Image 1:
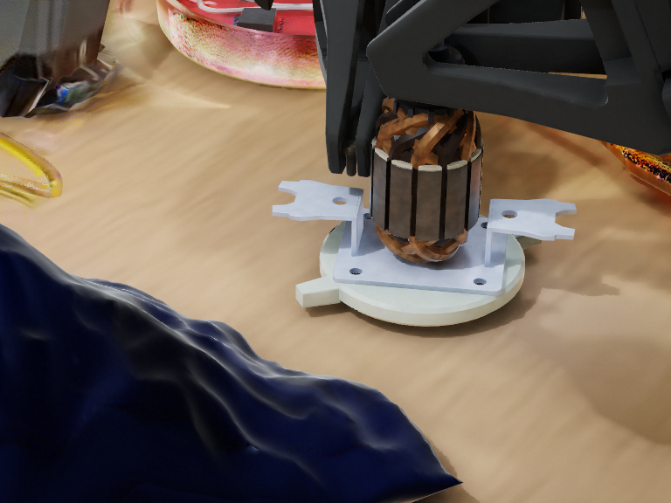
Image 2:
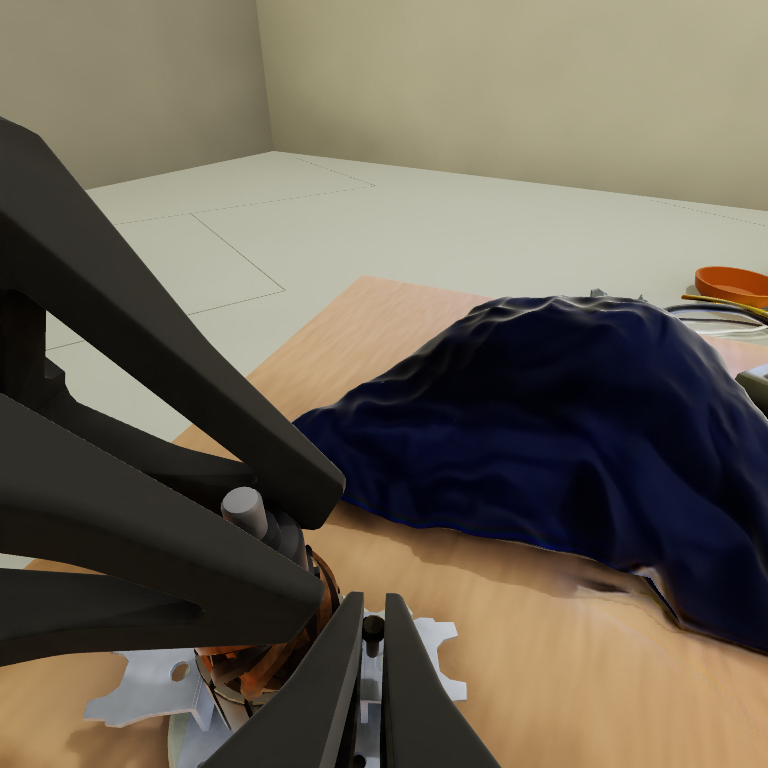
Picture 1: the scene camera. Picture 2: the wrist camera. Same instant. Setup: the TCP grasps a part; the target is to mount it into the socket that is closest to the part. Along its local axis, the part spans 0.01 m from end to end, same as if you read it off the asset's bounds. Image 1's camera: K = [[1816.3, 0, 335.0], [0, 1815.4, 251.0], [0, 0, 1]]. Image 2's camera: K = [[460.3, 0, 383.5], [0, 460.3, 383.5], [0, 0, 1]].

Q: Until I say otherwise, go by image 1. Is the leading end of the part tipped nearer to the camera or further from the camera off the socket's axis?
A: Further
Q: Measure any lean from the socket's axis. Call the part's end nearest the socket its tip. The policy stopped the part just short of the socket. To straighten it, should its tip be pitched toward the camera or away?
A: Its tip should be pitched toward the camera.
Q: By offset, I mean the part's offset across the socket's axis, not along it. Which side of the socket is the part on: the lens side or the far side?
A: the far side
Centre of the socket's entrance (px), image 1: (340, 200)
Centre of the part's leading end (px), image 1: (351, 174)
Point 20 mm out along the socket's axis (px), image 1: (341, 135)
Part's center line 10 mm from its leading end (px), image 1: (350, 143)
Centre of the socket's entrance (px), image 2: (384, 661)
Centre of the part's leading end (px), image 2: (372, 652)
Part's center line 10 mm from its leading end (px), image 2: (373, 624)
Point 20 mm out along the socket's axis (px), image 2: (385, 615)
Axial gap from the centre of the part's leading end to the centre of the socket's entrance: 0.77 cm
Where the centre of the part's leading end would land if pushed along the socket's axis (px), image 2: (372, 669)
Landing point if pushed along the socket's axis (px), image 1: (350, 198)
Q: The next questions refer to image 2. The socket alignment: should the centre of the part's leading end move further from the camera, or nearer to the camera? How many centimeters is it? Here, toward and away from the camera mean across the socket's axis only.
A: Further, 0.15 cm
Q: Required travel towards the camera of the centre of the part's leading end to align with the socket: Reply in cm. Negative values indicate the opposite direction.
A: -0.15
